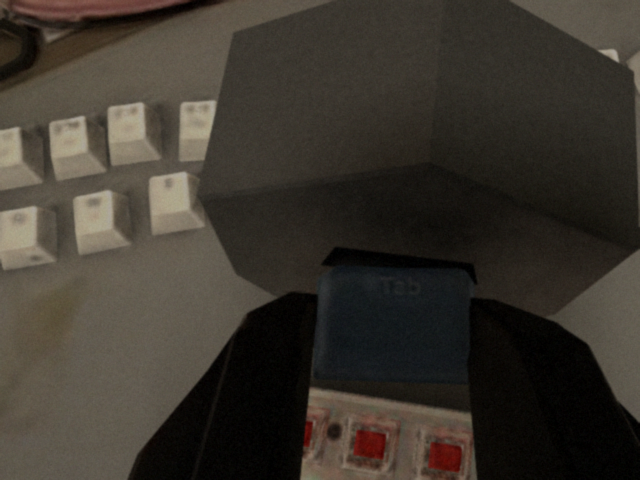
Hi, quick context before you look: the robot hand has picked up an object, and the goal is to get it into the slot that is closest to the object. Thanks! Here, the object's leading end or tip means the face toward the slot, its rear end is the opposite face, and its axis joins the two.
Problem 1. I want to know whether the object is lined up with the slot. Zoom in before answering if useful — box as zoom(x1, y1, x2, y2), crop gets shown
zoom(170, 60, 560, 450)
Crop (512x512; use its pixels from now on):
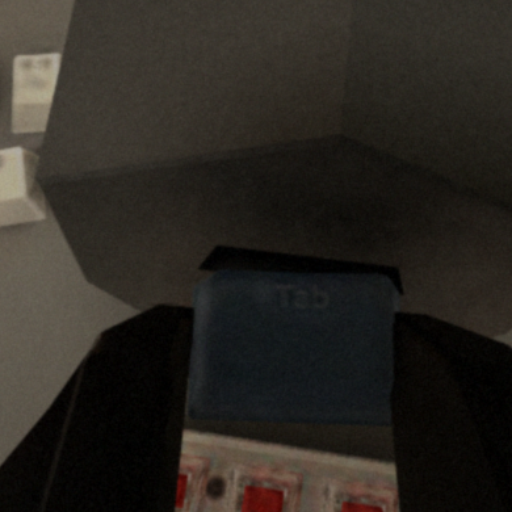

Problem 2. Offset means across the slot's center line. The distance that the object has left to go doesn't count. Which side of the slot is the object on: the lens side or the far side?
the lens side

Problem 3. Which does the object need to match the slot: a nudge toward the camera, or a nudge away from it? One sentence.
It needs a nudge away from the camera.

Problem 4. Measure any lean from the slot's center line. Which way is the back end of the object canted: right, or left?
It's canted right.

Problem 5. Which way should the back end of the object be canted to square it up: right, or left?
It should be canted left.

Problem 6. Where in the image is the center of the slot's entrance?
(303,269)

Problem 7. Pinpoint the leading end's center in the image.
(298,276)

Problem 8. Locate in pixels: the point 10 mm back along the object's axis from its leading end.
(298,352)

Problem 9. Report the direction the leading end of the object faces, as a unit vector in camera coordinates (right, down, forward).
[0.04, -0.93, 0.36]

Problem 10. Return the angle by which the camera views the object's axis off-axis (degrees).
72°

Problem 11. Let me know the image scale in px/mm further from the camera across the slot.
2.3

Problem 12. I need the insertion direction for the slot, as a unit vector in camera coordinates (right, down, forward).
[0.14, -0.93, 0.34]

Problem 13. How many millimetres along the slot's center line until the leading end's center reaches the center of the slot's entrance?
3 mm

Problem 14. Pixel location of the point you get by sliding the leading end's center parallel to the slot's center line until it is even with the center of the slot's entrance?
(300,253)
